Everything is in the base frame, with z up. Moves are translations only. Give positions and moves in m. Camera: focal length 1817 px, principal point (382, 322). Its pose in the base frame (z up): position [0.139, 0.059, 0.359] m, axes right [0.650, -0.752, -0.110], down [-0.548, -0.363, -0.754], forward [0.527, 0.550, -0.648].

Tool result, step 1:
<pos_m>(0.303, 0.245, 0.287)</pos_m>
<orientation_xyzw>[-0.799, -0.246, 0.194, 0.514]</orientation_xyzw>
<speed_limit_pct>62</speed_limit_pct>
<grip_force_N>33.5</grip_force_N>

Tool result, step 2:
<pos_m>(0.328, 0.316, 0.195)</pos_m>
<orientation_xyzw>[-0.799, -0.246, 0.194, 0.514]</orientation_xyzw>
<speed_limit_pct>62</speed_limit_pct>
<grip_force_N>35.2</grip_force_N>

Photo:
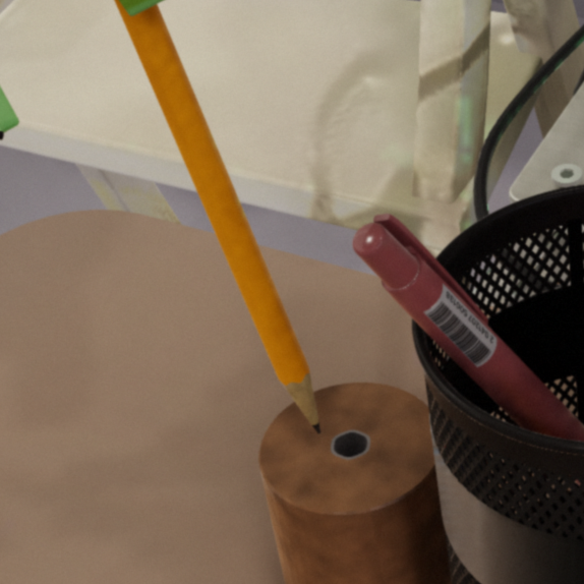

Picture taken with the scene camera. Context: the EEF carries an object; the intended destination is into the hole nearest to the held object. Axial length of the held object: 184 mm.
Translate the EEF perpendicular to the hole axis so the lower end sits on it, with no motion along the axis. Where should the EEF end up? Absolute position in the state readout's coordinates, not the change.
(0.331, 0.310, 0.195)
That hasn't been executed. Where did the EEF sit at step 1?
(0.303, 0.245, 0.287)
